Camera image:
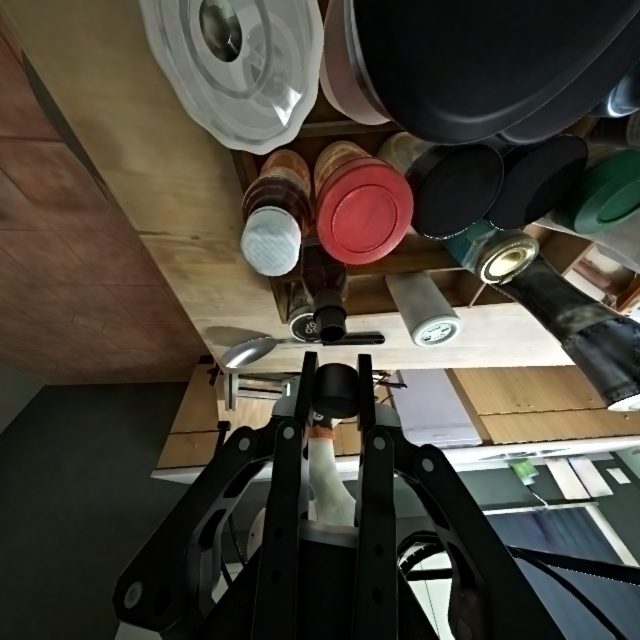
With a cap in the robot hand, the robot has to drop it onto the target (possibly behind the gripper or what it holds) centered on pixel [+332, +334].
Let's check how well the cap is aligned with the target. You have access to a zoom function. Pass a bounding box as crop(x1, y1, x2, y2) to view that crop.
crop(270, 300, 400, 430)
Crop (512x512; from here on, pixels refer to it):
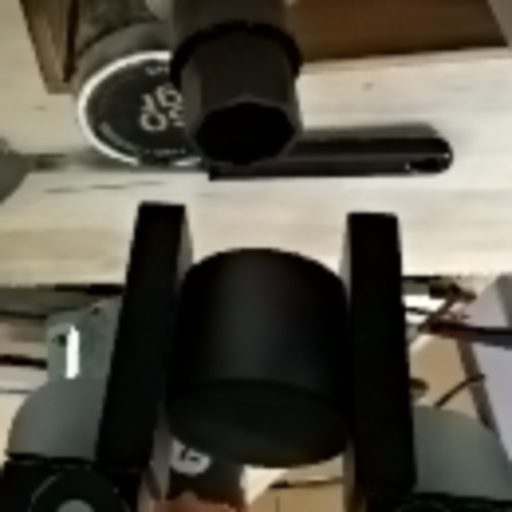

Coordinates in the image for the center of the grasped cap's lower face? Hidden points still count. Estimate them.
(264, 297)

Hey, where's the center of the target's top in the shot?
(245, 134)

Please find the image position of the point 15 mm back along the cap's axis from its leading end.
(258, 392)

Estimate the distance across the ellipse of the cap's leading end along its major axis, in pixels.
171

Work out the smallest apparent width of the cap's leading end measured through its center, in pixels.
93

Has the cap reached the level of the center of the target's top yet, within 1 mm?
No

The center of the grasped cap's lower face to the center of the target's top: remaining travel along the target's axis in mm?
32 mm

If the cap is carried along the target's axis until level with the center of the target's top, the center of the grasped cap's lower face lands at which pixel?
(244, 133)

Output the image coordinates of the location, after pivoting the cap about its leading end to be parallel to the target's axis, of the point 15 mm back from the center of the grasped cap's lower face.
(276, 396)

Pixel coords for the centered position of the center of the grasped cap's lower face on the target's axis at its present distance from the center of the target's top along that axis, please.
(265, 299)

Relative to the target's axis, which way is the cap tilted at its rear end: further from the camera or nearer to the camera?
Nearer

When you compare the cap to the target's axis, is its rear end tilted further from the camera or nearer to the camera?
Nearer

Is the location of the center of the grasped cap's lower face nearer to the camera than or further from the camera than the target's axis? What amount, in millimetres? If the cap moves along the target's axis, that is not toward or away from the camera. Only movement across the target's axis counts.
0 mm

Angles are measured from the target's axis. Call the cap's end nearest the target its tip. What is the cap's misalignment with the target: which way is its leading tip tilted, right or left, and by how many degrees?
Right, 9 degrees

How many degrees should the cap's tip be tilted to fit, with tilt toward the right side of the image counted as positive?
-9°
